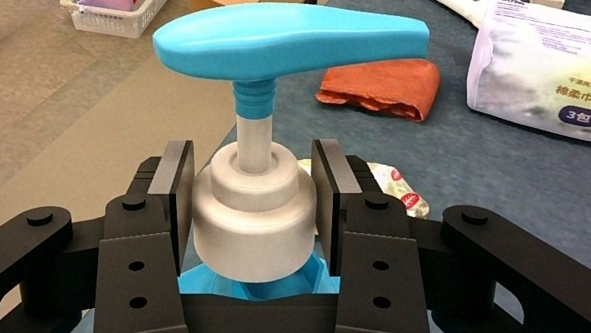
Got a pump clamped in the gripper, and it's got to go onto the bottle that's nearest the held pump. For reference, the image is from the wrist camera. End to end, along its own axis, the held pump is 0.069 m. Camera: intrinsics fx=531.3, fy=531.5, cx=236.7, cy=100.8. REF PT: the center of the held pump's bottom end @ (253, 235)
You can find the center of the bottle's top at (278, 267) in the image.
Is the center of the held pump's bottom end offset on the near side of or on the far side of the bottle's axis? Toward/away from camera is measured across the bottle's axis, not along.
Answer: near side

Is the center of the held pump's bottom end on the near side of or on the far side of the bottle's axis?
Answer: near side

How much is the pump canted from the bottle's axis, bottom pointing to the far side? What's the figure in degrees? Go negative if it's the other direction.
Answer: -10

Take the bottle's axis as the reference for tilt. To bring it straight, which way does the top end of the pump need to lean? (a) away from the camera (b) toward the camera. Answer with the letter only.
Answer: b

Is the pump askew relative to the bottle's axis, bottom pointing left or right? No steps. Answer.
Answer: right

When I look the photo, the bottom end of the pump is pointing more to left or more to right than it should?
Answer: right

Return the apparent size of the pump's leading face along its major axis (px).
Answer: 120

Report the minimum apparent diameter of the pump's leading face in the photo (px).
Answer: 85

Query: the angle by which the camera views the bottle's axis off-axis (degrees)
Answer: 34

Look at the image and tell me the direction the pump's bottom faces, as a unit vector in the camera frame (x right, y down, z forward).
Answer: [0.01, 0.87, 0.48]

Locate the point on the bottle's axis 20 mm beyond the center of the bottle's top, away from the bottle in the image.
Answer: (282, 228)

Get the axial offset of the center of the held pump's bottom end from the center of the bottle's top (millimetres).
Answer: 20.4

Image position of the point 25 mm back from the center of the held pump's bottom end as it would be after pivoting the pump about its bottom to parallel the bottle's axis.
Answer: (256, 178)

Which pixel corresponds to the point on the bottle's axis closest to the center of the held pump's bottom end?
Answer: (282, 228)

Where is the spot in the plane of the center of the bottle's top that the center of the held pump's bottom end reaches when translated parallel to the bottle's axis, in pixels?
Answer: (252, 275)
